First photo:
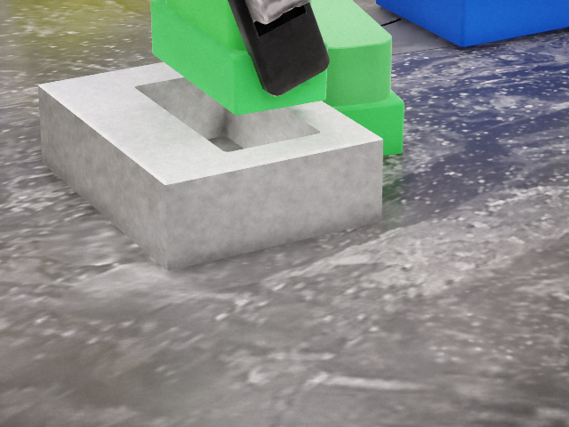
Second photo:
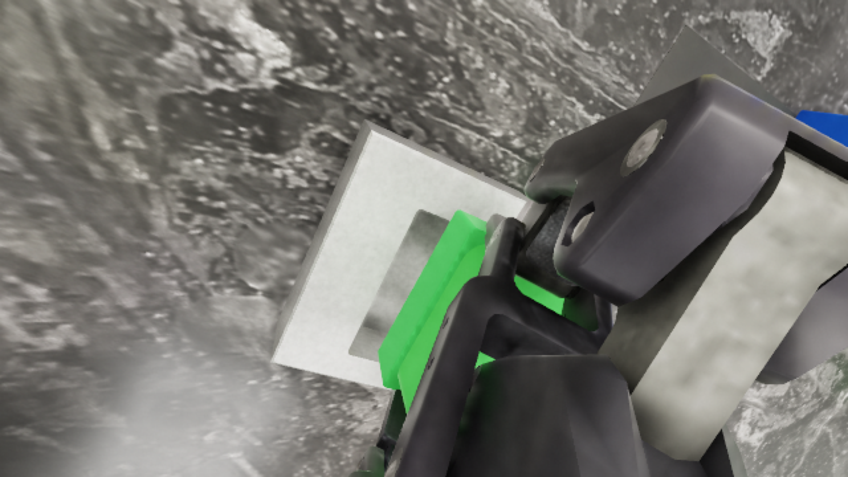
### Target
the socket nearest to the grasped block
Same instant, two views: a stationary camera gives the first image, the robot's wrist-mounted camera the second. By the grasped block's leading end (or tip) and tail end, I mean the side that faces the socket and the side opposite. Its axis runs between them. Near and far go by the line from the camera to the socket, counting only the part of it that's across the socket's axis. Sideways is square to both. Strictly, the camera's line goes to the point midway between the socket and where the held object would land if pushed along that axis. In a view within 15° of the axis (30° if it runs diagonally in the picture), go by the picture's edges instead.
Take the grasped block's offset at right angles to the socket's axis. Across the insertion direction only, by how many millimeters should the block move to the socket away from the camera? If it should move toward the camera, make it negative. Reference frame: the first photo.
-10.0 mm
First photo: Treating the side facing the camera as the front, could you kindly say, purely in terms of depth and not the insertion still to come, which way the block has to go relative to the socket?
Toward the front
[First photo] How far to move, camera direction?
10.0 mm toward the camera.
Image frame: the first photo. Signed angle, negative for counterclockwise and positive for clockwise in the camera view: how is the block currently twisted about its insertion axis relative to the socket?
2°
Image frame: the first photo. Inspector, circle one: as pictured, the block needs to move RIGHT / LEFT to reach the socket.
Left
